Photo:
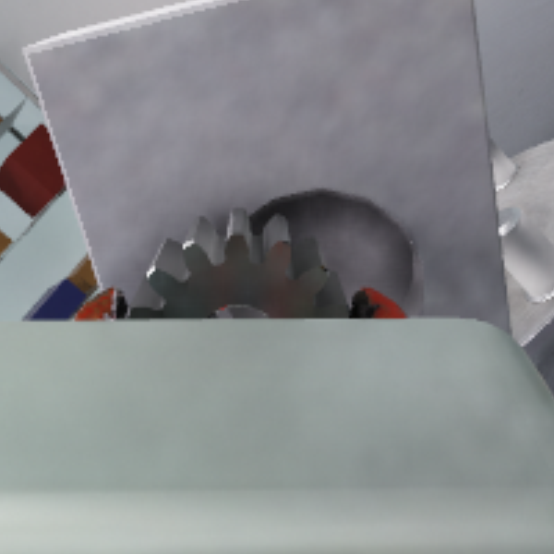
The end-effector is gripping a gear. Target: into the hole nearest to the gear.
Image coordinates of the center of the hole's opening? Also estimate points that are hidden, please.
(317, 292)

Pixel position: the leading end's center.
(241, 306)

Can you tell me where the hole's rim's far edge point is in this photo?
(317, 386)

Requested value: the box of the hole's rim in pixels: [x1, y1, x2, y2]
[213, 190, 423, 385]

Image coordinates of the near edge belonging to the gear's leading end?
(237, 206)

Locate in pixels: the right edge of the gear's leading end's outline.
(341, 303)

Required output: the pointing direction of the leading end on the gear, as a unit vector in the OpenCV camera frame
[0.03, -0.31, 0.95]

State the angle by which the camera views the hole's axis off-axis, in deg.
22°

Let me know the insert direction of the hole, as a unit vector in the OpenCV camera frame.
[0.04, -0.41, 0.91]

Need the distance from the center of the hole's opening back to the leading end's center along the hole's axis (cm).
0.4 cm

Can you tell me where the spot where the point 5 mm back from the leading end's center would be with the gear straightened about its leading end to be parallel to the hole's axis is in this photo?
(240, 315)

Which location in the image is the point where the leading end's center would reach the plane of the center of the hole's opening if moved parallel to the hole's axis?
(241, 298)

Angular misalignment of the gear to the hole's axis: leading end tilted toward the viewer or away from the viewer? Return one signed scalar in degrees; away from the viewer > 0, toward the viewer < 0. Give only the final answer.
6

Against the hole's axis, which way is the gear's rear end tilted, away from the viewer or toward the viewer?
toward

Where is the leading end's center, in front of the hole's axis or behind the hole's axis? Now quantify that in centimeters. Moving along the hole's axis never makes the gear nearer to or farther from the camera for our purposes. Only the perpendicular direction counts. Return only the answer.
behind, 0.1 cm

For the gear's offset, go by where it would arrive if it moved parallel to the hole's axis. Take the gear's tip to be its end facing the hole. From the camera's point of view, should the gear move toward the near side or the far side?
Toward the near side.
